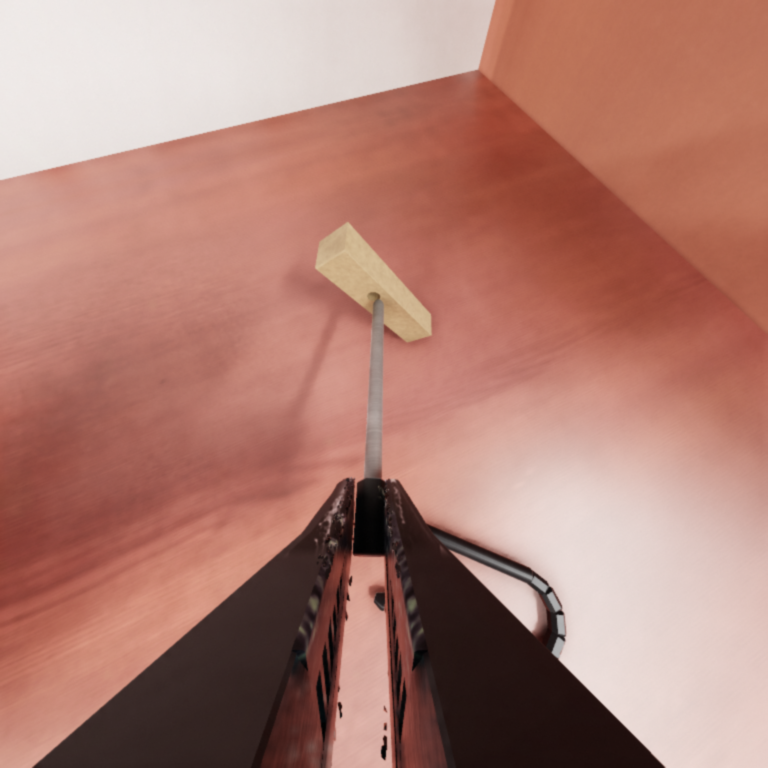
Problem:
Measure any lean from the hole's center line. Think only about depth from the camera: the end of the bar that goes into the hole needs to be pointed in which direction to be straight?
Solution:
Toward the camera
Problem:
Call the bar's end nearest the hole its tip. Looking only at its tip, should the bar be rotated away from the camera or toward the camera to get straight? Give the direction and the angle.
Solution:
Toward the camera, 17°
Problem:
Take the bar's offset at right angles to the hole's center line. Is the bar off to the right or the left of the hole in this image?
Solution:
The right
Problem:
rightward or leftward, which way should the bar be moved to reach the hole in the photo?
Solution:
leftward
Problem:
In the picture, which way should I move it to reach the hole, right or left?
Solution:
left
